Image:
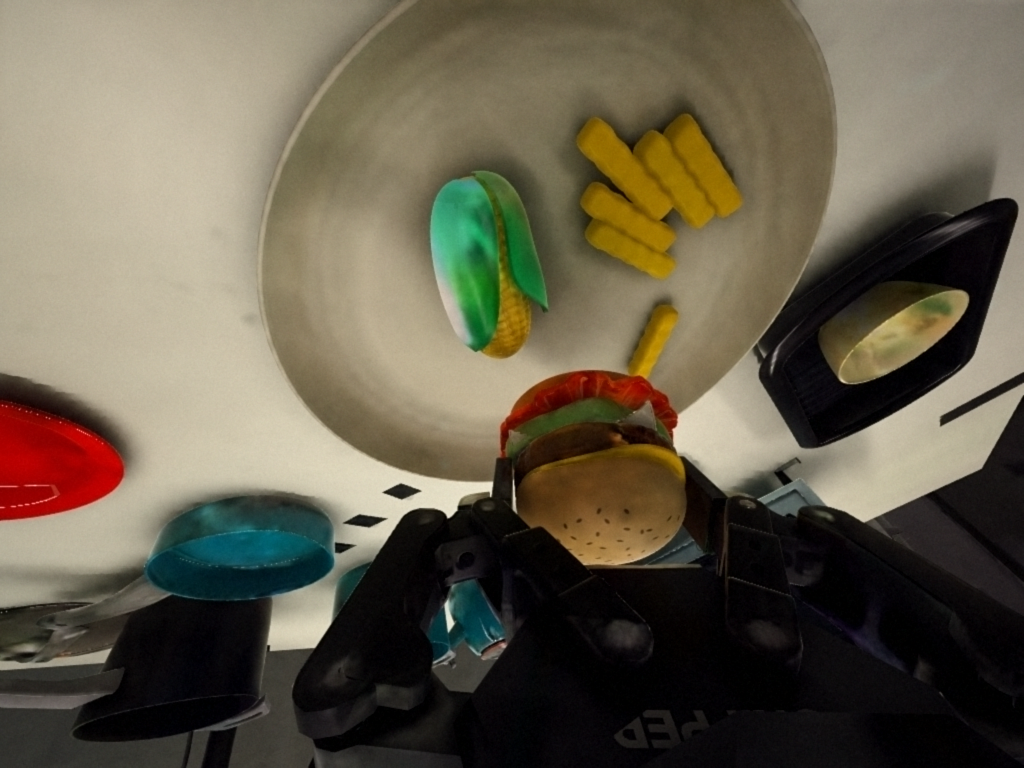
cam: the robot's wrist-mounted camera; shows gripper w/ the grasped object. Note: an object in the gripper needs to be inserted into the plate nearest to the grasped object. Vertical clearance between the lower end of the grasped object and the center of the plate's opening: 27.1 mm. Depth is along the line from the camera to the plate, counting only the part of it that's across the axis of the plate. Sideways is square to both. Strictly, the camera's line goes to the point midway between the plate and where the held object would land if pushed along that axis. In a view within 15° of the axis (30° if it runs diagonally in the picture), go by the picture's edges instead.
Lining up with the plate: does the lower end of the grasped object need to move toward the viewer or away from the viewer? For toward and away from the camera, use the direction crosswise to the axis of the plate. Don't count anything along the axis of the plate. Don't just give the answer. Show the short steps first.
Leading end at (580, 416), plate at (568, 336)
Gap along the axis ≈ 27.1 mm
Pushed straight in, it lands at (561, 378)
Its miss has a component of 33.2 px away from the viewer
Scale that way ≈ 1.36 px/mm
Offset = 33.2 / 1.36 = 24.4 mm
Answer: toward

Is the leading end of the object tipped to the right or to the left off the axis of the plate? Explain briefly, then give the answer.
Leading end at (580, 416)
50 mm back along its center line: (597, 520)
If it were straight, that would be at (629, 513)
The difference has a component of 31.3 px to the left
At about 2.58 px/mm, that's 31.3 / 2.58 = 12.1 mm
Its back end leans asin(12.1 / 50) = 14° that way, so its leading end points to the right
Answer: right

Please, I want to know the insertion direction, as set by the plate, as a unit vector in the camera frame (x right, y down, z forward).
[-0.25, -0.69, 0.68]

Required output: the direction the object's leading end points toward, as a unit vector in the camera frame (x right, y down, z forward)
[-0.01, -0.75, 0.66]

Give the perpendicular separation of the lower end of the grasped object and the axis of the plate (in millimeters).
27.8 mm
